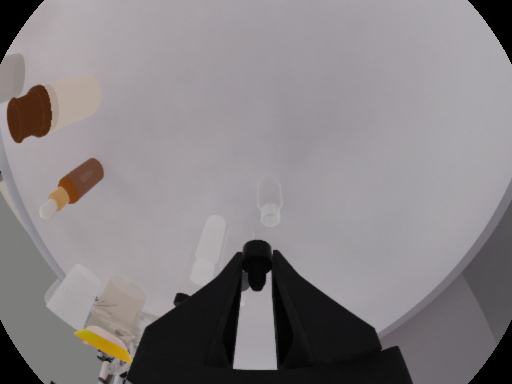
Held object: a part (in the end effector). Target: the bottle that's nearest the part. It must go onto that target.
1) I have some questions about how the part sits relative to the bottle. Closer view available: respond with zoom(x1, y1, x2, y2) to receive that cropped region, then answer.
zoom(190, 150, 330, 290)
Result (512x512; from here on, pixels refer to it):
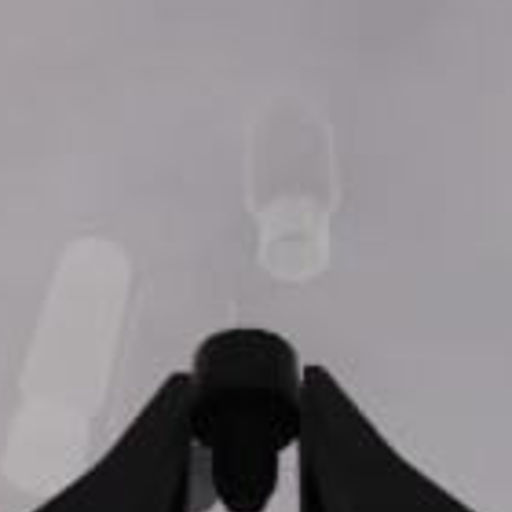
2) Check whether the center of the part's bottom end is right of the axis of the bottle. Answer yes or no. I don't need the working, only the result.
no
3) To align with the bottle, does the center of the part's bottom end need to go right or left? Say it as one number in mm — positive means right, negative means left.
9
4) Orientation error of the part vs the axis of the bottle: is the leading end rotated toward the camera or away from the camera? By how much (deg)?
away, 3 deg
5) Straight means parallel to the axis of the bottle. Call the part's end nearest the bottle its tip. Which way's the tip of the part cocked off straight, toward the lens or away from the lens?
Away
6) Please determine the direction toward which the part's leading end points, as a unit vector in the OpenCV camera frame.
[0.02, -0.48, 0.88]
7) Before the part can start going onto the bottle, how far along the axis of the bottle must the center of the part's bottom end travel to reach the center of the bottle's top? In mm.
22 mm
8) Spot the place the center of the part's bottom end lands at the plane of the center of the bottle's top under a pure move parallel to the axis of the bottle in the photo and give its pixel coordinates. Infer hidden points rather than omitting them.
(248, 282)
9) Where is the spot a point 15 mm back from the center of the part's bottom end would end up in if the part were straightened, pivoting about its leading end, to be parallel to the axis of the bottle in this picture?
(242, 436)
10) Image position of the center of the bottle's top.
(294, 254)
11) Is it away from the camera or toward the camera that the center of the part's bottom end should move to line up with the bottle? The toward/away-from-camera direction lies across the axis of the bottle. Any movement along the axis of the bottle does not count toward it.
toward
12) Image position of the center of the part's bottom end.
(245, 366)
